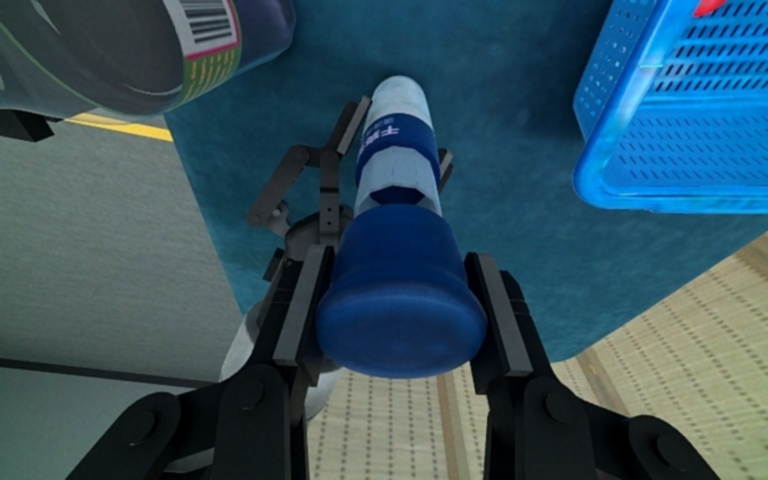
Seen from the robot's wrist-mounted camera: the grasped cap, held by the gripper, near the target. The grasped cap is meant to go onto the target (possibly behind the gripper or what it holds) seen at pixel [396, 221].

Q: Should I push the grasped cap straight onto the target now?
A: Yes. It's lined up and straight, so slide it straight on.
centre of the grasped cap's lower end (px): x=397, y=252
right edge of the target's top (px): x=442, y=221
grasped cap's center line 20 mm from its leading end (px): x=398, y=294
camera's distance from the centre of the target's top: 11.6 cm
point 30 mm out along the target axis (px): x=396, y=273
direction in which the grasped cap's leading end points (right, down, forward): [0.03, -0.65, 0.76]
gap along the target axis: 19 mm
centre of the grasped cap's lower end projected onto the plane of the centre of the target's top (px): x=398, y=221
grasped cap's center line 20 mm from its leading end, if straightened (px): x=397, y=295
